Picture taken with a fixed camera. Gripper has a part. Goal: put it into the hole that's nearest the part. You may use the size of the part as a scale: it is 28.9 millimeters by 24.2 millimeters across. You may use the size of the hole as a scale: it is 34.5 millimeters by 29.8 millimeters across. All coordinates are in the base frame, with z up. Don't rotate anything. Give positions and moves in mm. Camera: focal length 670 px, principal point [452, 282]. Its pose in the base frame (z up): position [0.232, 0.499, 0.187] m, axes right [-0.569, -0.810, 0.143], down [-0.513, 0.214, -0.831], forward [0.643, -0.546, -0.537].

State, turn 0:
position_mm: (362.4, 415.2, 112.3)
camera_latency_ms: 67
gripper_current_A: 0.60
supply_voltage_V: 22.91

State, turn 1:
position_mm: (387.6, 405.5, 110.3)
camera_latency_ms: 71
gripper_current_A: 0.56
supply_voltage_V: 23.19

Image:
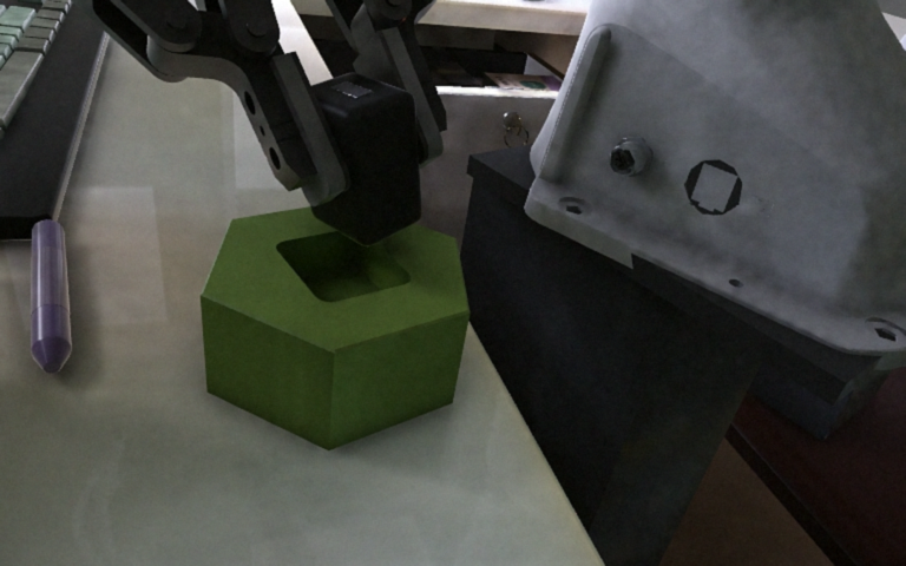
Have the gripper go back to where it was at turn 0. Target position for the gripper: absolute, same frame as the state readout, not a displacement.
(362.4, 415.2, 112.3)

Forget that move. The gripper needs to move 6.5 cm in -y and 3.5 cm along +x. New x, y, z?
(422.6, 340.5, 110.3)
